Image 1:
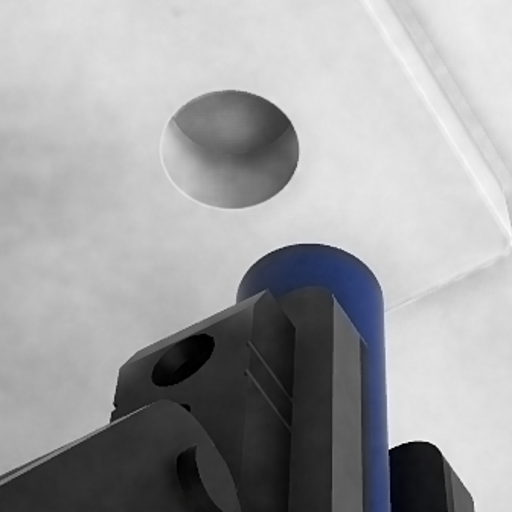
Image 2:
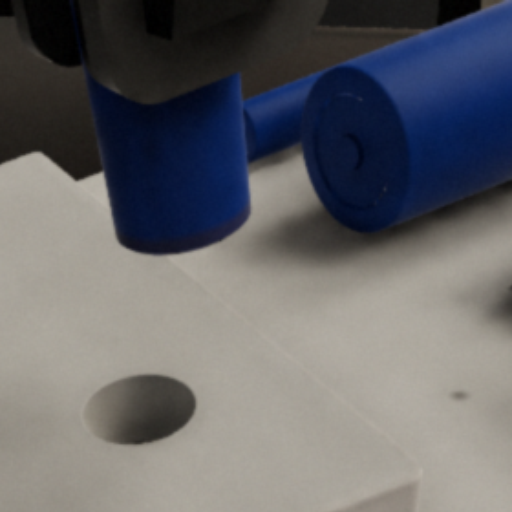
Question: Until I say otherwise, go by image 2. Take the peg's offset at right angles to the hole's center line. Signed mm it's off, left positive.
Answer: -9.1 mm

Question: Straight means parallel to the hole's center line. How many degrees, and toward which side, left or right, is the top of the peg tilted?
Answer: 2 degrees, left

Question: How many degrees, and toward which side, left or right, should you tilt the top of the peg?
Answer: 2 degrees, right

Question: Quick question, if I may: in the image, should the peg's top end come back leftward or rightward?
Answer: It should come back 2° rightward.

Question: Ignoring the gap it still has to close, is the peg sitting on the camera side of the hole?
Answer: Yes

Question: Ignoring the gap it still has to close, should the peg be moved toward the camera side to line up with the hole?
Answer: No

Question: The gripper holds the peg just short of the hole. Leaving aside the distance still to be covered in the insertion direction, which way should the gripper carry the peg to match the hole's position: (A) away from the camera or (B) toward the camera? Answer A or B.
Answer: A
